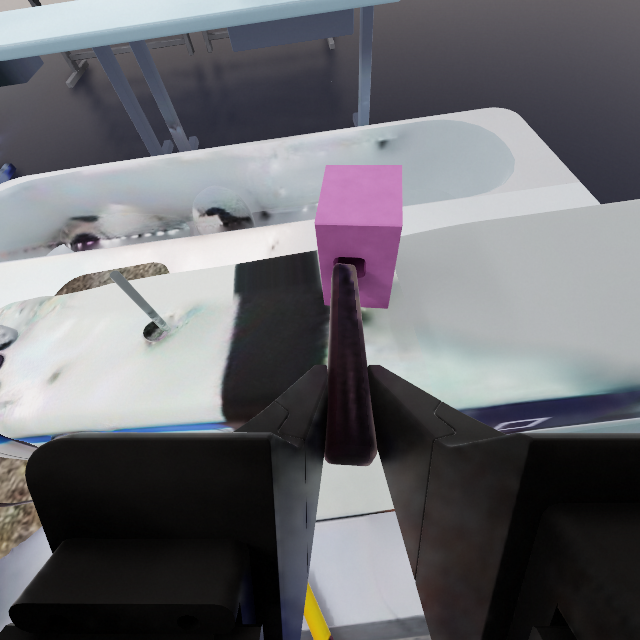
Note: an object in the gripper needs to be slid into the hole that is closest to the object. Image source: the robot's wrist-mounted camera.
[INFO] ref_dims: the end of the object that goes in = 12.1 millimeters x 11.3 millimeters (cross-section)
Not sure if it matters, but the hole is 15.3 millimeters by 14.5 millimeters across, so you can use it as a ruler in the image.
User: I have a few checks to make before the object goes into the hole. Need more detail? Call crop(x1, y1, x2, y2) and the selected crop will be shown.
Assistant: crop(280, 230, 400, 350)
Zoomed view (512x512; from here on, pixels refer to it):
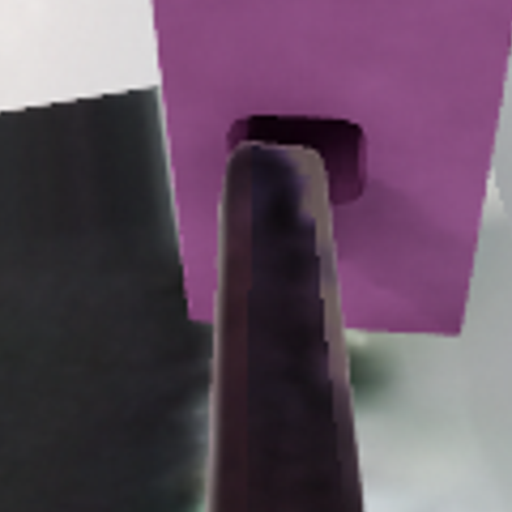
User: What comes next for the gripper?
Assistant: Tilt the object's back end 6° left and 11° away from the camera, pivoting on its leading end. Twist it 9° counterclockwise, as seen from its back end. Move the object 3 mm right. Then guide it straight in.
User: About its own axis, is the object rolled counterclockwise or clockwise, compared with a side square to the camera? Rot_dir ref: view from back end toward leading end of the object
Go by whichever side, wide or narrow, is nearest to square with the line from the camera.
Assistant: Clockwise
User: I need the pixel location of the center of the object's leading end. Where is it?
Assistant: [271, 176]
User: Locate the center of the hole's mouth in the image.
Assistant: [297, 161]
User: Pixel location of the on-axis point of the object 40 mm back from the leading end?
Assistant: [280, 451]
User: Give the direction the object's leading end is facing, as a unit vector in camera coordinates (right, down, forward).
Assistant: [0.03, -0.73, 0.68]
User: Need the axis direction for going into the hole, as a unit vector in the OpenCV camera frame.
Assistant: [0.13, -0.84, 0.52]
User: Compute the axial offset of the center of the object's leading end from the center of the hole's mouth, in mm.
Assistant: 2 mm
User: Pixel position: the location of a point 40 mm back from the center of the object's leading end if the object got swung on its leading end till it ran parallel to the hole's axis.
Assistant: [233, 495]
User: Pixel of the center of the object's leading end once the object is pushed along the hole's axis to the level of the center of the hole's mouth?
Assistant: [272, 161]
